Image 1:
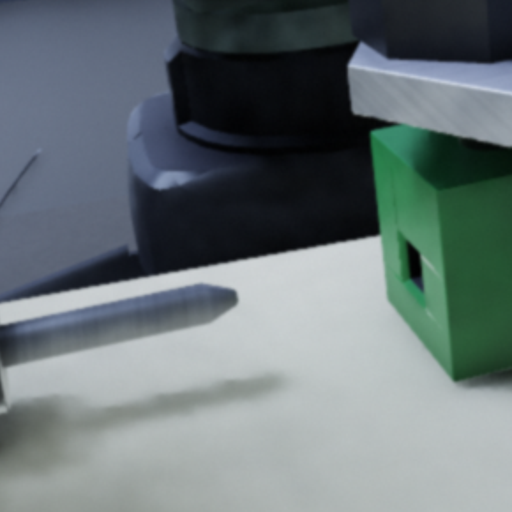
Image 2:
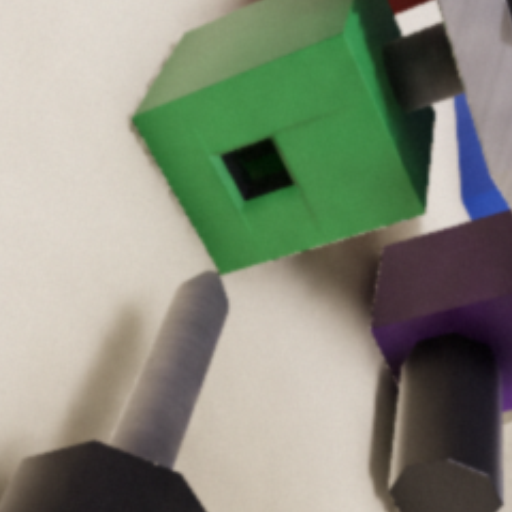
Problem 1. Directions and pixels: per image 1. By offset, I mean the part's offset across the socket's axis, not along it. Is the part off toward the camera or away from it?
away
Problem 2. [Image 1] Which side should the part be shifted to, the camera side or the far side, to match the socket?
The camera side, 0.7 mm.
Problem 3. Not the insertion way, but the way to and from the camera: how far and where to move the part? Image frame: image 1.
0.7 mm closer to the camera
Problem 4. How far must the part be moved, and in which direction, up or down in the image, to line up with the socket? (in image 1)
1.4 mm down
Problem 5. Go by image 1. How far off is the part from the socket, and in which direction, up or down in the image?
1.4 mm up
